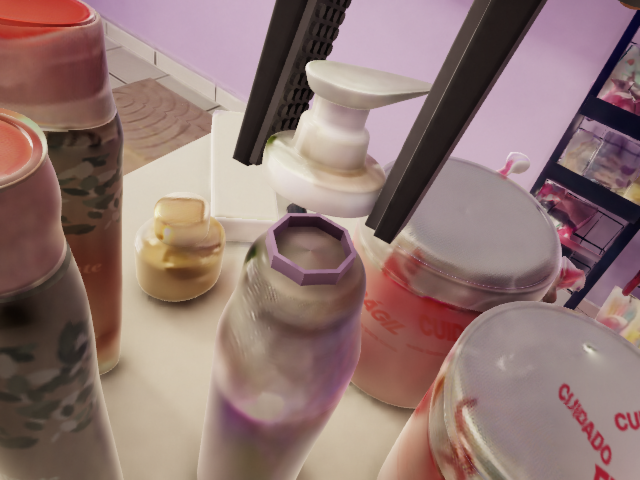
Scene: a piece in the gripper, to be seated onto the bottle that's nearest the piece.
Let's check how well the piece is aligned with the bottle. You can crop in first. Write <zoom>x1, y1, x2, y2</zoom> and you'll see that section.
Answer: <zoom>200, 0, 520, 320</zoom>
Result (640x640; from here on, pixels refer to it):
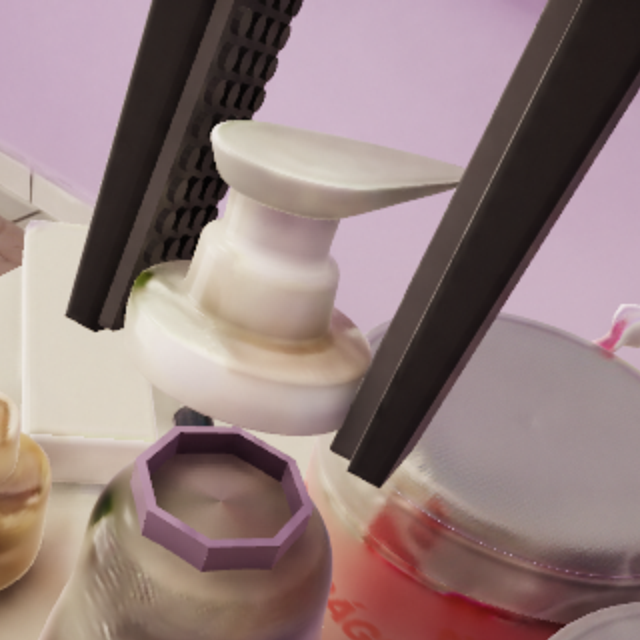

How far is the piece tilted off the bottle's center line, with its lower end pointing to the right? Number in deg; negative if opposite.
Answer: -3

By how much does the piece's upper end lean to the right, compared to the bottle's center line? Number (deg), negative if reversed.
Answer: 3

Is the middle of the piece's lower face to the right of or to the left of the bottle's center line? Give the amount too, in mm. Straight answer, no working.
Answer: 1.7 mm left

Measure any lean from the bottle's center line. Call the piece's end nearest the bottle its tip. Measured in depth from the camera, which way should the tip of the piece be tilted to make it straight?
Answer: Away from the camera

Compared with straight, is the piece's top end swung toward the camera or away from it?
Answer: The top end is swung away from the camera.

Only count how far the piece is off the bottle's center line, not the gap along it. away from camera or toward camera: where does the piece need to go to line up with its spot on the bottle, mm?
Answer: away from camera, 5.1 mm
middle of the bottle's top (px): (225, 482)
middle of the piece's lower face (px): (242, 371)
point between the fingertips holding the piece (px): (250, 371)
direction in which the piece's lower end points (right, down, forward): [-0.29, 0.81, 0.50]
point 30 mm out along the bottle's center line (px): (273, 310)
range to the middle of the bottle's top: 15.2 cm

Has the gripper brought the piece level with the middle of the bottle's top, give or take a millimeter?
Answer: no
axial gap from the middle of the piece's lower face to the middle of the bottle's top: 23.4 mm
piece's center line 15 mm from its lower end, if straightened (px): (269, 269)
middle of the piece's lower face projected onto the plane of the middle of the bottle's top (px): (207, 503)
